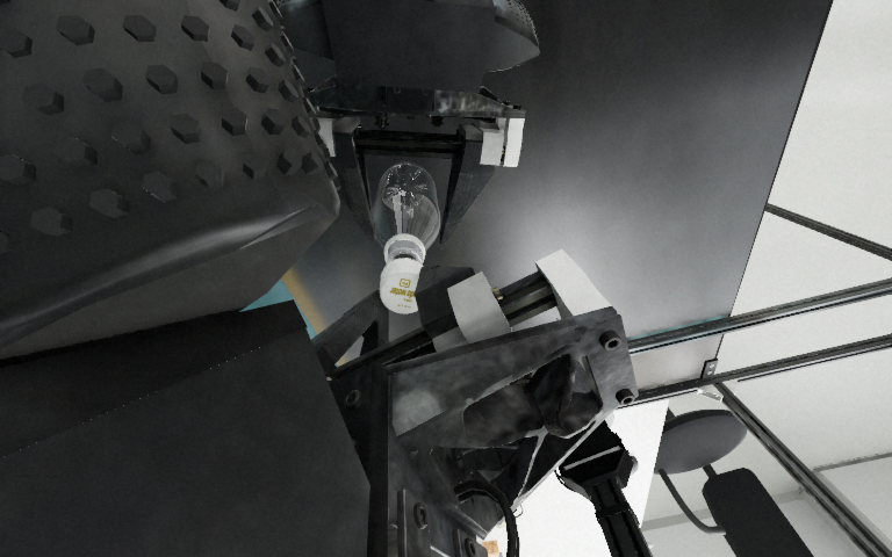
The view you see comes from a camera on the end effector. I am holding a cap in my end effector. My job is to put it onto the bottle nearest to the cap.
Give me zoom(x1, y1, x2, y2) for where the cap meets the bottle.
zoom(360, 220, 480, 340)
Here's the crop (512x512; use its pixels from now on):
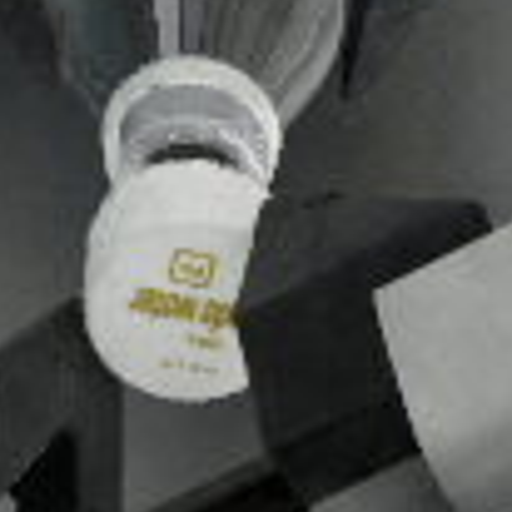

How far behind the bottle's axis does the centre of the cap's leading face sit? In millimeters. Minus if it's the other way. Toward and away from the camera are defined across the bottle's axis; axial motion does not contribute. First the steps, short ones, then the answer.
Leading end at (191, 251), bottle at (188, 199)
Gap along the axis ≈ 27.3 mm
Pushed straight on, it lands at (194, 162)
Its miss has a component of 37.9 px toward the viewer
Scale that way ≈ 5.2 px/mm
Offset = 37.9 / 5.2 = 7.3 mm
Final answer: -7.3
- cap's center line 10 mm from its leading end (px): (191, 285)
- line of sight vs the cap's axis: 29°
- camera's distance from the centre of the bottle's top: 23.4 cm
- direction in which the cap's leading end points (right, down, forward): [-0.12, -0.48, 0.87]
